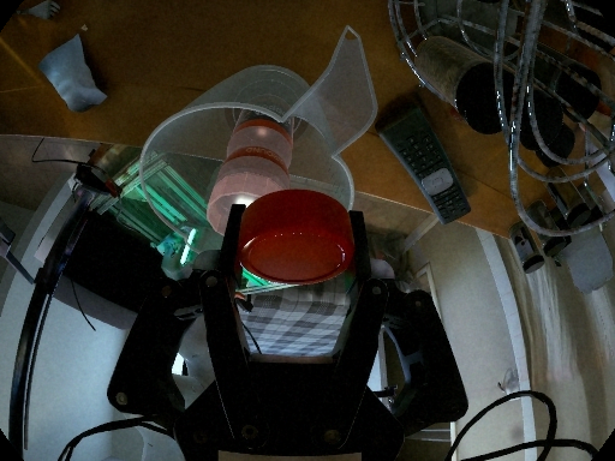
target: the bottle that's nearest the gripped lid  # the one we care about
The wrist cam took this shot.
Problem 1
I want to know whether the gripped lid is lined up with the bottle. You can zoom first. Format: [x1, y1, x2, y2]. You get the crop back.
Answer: [140, 100, 470, 430]
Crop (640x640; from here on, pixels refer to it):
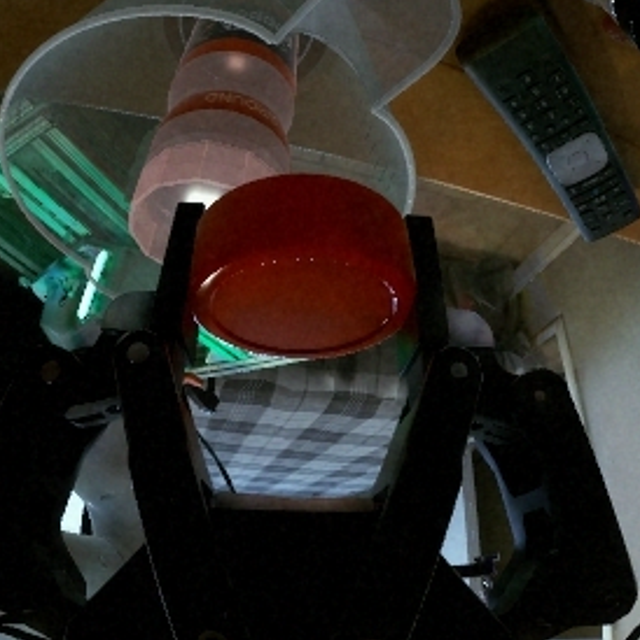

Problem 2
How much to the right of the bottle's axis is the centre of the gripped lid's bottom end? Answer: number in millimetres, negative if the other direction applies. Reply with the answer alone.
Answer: 26.9

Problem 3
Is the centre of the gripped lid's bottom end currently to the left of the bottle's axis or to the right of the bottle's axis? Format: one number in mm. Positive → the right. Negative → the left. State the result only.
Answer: 26.9

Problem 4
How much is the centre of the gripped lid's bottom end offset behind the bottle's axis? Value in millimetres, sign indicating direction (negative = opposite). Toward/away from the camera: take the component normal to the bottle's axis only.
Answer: -17.7

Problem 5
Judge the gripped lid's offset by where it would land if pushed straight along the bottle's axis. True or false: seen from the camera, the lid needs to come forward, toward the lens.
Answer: False

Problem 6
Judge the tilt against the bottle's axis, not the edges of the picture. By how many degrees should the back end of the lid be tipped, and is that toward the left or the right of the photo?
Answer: 1.6°, toward the left.

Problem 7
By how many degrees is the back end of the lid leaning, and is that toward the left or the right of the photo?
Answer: 1.6°, toward the right.
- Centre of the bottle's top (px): (204, 235)
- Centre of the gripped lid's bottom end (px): (301, 248)
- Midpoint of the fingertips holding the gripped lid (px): (303, 223)
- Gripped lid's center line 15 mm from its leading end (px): (301, 298)
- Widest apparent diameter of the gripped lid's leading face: 213 px
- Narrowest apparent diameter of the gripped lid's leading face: 132 px
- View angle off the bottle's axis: 52.3°
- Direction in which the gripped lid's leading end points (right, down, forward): [-0.03, -0.80, 0.61]
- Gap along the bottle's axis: 14.2 mm
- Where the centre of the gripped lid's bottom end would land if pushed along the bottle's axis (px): (302, 207)
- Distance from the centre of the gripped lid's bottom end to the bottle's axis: 32.2 mm
